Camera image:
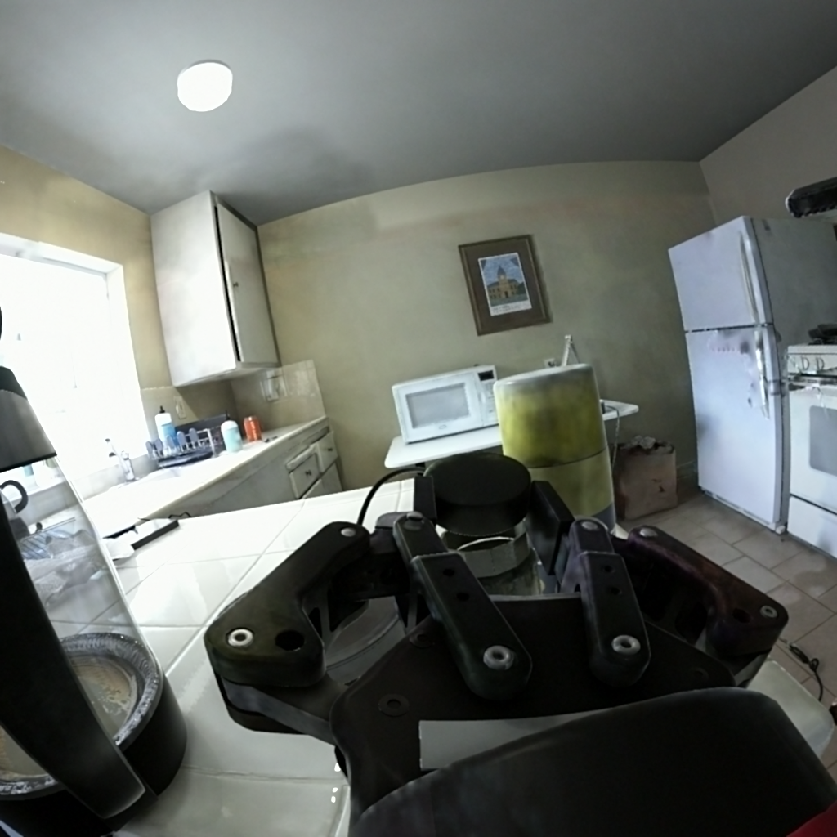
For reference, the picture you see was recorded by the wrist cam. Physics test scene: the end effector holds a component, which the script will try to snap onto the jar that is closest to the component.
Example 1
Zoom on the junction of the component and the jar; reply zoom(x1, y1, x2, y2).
zoom(380, 440, 560, 620)
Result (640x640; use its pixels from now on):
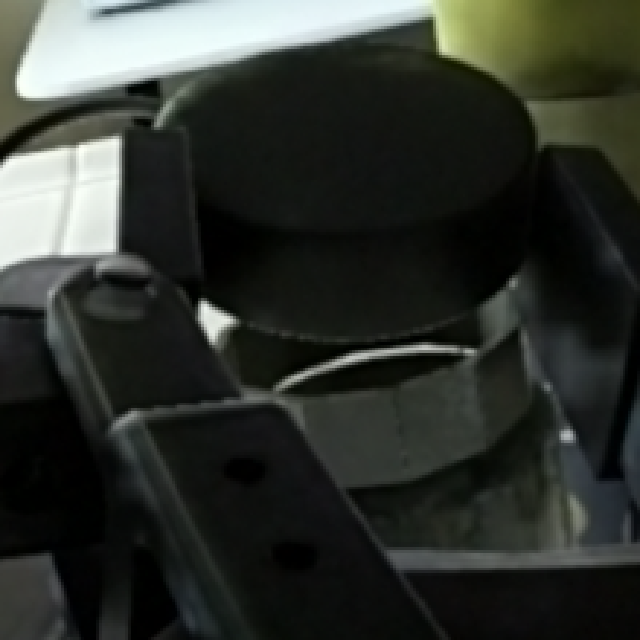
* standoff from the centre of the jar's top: 12.1 mm
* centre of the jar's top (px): (364, 327)

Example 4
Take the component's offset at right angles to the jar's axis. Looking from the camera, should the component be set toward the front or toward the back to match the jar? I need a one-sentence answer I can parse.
It should be set toward the front.

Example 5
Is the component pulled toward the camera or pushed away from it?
pushed
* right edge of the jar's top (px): (522, 295)
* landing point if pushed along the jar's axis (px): (363, 320)
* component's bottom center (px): (345, 229)
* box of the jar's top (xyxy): [208, 264, 519, 401]
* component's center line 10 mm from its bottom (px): (344, 158)

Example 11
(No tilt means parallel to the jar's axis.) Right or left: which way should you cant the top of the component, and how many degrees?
Left, 8 degrees
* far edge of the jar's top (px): (354, 271)

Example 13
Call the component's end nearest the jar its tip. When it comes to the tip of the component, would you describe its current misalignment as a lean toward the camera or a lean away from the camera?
Away

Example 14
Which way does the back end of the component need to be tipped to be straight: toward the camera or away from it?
The back end needs to be tipped away from the camera.
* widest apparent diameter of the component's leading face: 372 px
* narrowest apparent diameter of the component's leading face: 208 px
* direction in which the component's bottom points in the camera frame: [0.08, 0.92, 0.39]
